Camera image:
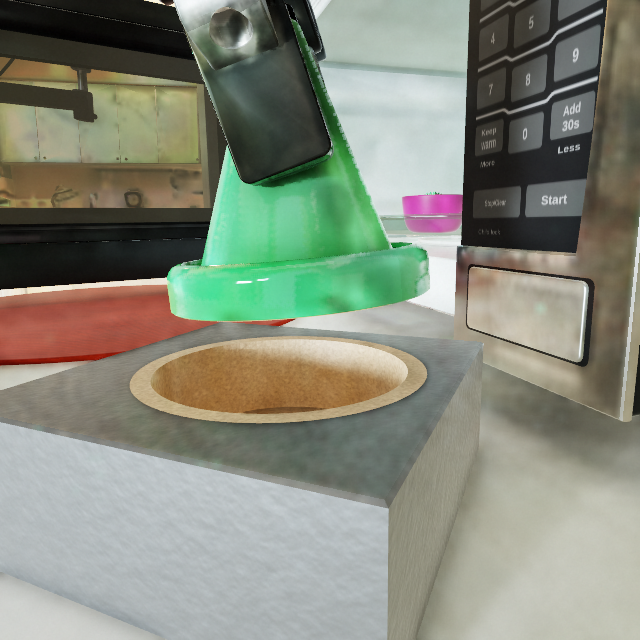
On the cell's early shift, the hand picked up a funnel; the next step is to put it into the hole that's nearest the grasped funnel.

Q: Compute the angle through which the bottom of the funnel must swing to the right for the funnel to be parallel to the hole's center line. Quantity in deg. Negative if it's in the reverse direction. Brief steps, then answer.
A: Bottom at (301, 296)
30 mm back along its center line: (290, 185)
If it were straight, that would be at (298, 184)
The difference has a component of 7.9 px to the left
At about 3.76 px/mm, that's 7.9 / 3.76 = 2.1 mm
Its back end leans asin(2.1 / 30) = 4° that way, so its bottom points to the right
So: -4
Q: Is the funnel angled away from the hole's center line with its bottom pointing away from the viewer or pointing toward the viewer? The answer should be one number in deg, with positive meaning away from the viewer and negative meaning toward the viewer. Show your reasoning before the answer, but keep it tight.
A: If it were straight, the funnel would be seen about 82° from end-on
It's seen about 83° from end-on
Its back end leans 83 - 82 = 1° away from the viewer, so its bottom points toward the viewer
So: -1
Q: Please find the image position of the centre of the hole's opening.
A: (281, 367)
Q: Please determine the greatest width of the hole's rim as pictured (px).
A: 258 px
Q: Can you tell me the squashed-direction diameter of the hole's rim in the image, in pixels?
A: 74 px
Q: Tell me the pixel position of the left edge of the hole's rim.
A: (154, 371)
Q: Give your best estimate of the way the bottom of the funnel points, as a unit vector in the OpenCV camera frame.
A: [0.09, 0.98, 0.18]
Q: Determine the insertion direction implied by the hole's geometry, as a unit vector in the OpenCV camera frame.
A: [0.02, 0.98, 0.19]
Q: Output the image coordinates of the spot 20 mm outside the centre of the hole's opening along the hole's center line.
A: (279, 298)
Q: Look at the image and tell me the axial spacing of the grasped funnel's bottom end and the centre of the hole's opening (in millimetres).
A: 20.3 mm
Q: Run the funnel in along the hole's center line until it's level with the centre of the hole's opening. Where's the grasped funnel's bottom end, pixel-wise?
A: (303, 367)
